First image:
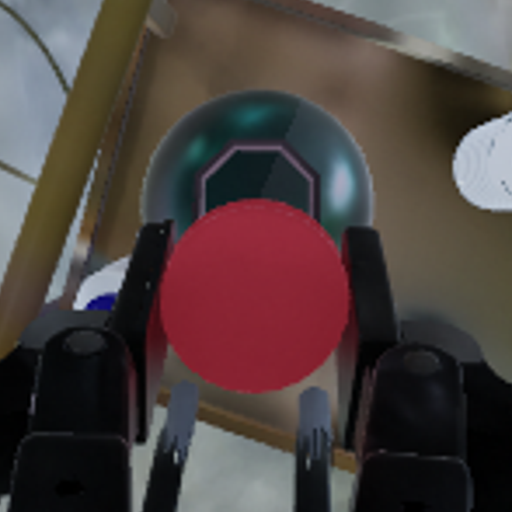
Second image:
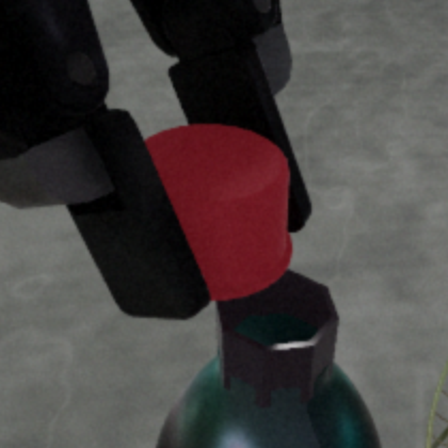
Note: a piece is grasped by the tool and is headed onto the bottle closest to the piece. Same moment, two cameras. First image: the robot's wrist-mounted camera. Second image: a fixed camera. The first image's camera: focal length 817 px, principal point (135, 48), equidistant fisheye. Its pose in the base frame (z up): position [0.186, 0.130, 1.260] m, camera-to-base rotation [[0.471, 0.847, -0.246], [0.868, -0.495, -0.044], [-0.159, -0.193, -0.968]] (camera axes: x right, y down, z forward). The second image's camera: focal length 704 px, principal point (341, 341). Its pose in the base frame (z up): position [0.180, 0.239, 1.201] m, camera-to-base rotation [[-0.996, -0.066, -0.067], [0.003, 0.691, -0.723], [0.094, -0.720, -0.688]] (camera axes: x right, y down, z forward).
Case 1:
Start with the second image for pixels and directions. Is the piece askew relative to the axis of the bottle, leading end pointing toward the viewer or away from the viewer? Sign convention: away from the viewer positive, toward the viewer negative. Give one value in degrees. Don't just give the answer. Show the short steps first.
If it were straight, the piece would be seen about 53° from end-on
It's seen about 53° from end-on
Its tail end leans 53 - 53 = 0°
Answer: 0

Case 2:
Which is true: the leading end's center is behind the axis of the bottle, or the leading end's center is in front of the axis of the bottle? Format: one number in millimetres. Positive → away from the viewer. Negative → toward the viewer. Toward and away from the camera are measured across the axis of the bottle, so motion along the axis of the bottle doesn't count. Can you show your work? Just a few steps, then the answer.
Leading end at (213, 249), bottle at (276, 307)
Gap along the axis ≈ 7.6 mm
Pushed straight on, it lands at (214, 278)
Its miss has a component of 28.3 px away from the viewer
Scale that way ≈ 3.05 px/mm
Offset = 28.3 / 3.05 = 9.3 mm
Answer: 9.3

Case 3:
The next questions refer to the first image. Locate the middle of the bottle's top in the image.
(257, 201)

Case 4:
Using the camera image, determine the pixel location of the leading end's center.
(255, 289)

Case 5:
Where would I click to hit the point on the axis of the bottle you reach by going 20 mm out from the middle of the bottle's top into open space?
(256, 200)

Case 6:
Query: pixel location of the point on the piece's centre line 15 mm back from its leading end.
(254, 298)

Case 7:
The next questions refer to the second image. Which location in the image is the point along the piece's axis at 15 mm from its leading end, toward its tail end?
(210, 187)

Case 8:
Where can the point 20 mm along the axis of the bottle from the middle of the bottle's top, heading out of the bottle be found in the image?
(279, 227)

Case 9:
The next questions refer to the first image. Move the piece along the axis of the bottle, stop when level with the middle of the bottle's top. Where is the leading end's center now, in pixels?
(255, 285)
